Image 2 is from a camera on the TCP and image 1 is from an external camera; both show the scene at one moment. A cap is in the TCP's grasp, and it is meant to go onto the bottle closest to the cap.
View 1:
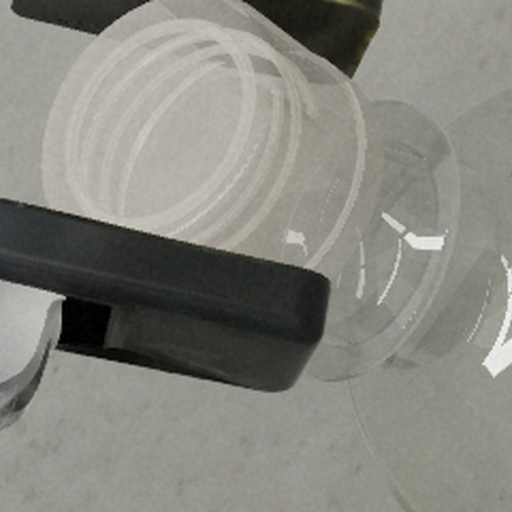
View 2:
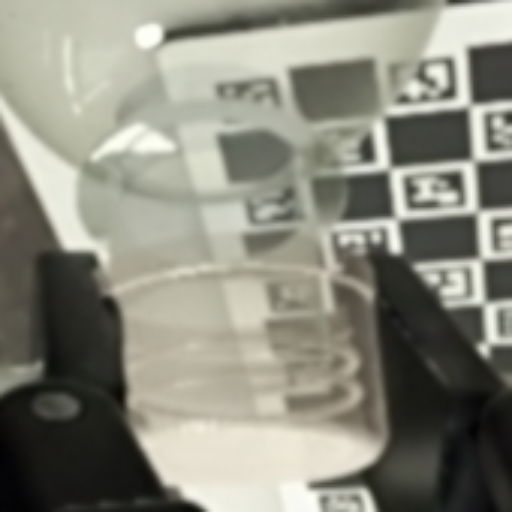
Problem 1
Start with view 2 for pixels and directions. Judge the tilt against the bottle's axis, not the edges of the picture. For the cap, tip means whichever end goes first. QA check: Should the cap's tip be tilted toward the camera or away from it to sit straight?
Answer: The tip should be tilted 17° away from the camera.

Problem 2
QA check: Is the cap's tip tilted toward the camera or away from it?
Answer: The tip is tilted 17° toward the camera.

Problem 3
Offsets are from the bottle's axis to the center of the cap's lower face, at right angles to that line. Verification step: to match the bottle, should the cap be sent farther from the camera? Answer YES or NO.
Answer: YES

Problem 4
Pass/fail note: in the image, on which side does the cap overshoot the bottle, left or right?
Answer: Right
